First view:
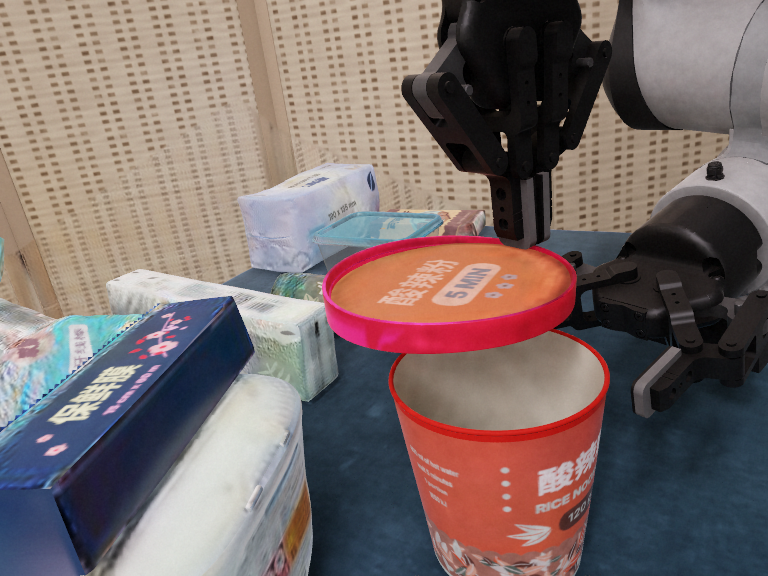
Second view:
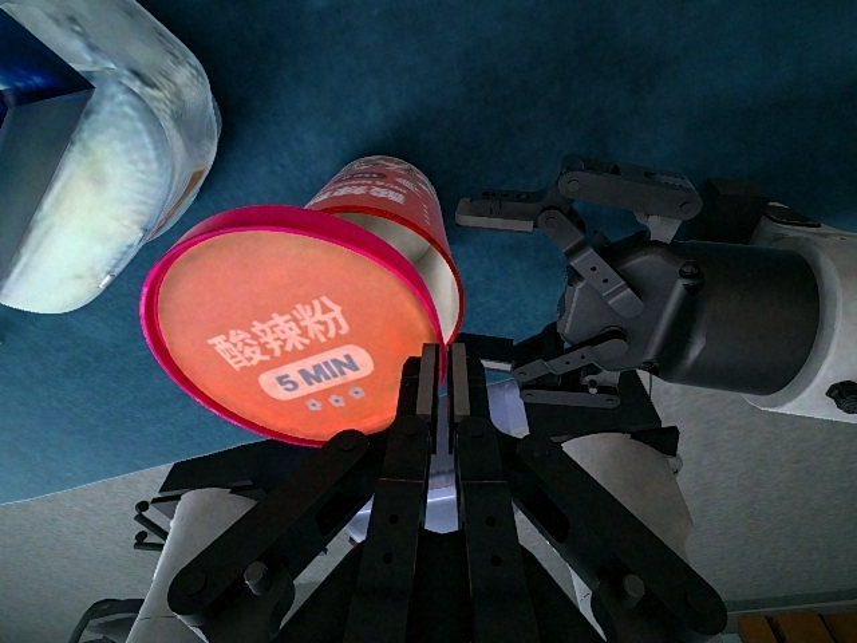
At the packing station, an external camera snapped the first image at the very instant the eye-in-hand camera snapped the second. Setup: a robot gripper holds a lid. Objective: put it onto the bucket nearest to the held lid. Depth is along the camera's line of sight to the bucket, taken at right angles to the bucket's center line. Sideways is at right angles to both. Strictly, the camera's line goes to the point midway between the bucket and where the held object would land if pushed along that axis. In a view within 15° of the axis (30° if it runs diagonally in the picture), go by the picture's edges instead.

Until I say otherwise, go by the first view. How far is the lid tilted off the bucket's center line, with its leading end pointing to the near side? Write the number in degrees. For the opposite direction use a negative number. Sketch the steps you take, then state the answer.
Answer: Leading end at (447, 299)
10 mm back along its center line: (445, 281)
If it were straight, that would be at (445, 281)
The difference has a component of 0.1 px to the far side
At about 0.77 px/mm, that's 0.1 / 0.77 = 0.1 mm
Its tail end leans asin(0.1 / 10) = 1° that way, so its leading end points to the near side
Answer: 1
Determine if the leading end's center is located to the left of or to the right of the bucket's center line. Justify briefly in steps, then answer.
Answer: Leading end at (447, 299), bucket at (494, 368)
Gap along the axis ≈ 40.2 mm
Pushed straight on, it lands at (453, 371)
Its miss has a component of 41.1 px left
Scale that way ≈ 1.96 px/mm
Offset = 41.1 / 1.96 = 21.0 mm
Answer: left
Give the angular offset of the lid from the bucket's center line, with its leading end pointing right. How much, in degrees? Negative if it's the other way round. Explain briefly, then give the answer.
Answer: Leading end at (447, 299)
10 mm back along its center line: (445, 281)
If it were straight, that would be at (445, 281)
The difference has a component of 0.3 px left
At about 2.06 px/mm, that's 0.3 / 2.06 = 0.1 mm
Its tail end leans asin(0.1 / 10) = 1° that way, so its leading end points right
Answer: 1
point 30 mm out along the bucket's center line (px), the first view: (491, 315)
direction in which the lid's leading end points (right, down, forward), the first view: [0.13, 0.92, 0.36]
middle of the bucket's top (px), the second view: (359, 308)
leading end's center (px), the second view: (306, 338)
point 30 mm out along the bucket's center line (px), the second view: (350, 347)
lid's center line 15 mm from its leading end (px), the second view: (297, 363)
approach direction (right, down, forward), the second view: [0.02, -0.63, 0.78]
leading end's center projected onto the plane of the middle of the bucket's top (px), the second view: (326, 286)
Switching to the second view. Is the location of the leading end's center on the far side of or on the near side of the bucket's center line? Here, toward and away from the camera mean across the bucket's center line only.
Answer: near side
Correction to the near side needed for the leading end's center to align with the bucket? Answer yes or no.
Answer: no
